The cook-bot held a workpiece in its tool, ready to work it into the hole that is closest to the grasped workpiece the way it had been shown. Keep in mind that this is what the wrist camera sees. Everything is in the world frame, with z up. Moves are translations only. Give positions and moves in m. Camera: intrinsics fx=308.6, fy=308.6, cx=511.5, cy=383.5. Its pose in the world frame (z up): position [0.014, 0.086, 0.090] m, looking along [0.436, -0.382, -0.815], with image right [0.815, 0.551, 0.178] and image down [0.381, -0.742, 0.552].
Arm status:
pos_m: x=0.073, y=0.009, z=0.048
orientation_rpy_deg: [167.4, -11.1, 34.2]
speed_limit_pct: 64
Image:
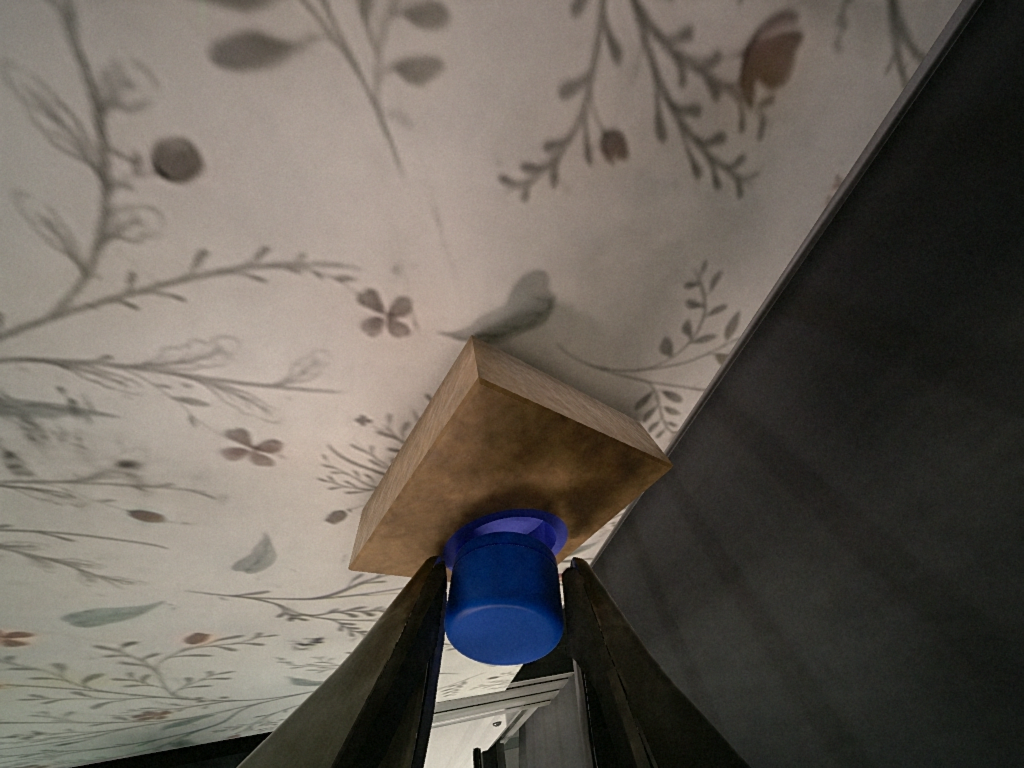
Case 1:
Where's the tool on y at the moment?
0.009

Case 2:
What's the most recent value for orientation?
[167.4, -11.1, 34.2]

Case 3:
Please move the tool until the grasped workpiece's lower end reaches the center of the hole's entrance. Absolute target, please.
x=0.075, y=0.009, z=0.042
